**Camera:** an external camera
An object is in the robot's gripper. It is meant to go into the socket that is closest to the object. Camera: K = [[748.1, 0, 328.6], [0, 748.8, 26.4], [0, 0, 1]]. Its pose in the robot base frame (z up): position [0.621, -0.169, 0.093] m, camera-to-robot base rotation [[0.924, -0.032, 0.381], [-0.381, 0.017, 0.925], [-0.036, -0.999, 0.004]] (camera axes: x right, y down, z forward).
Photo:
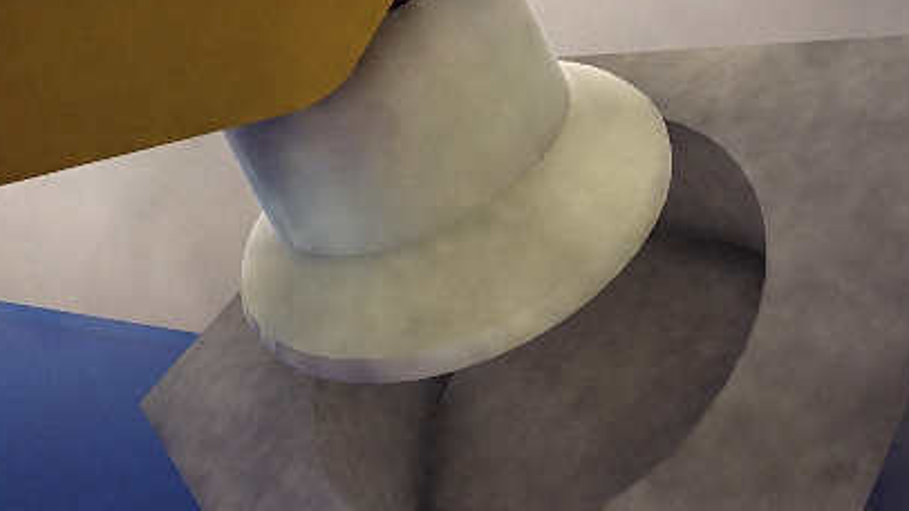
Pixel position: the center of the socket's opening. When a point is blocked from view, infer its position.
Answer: [506, 286]
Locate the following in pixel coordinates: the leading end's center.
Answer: [442, 200]
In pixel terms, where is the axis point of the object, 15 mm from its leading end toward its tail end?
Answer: [386, 89]
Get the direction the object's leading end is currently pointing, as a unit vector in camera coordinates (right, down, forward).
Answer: [0.44, 0.85, 0.30]
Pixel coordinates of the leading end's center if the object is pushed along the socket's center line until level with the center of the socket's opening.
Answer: [475, 240]
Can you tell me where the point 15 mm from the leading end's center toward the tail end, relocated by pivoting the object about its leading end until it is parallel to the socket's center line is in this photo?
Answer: [361, 101]
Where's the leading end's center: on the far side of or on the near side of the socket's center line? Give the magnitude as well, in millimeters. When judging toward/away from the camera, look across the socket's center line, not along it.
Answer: Far side, 9.8 mm
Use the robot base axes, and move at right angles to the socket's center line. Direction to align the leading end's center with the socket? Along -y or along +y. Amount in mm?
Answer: -y, 9.2 mm
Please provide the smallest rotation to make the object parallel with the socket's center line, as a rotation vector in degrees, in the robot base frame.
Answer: [-5, -9, -4]
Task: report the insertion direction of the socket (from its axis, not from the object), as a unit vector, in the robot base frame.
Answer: [0.63, 0.00, -0.77]
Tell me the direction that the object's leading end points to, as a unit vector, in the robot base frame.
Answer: [0.49, 0.12, -0.86]
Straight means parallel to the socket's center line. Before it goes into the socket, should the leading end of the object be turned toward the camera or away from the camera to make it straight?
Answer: toward
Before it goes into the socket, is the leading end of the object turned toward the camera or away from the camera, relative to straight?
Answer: away
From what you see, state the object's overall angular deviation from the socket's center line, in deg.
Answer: 12°
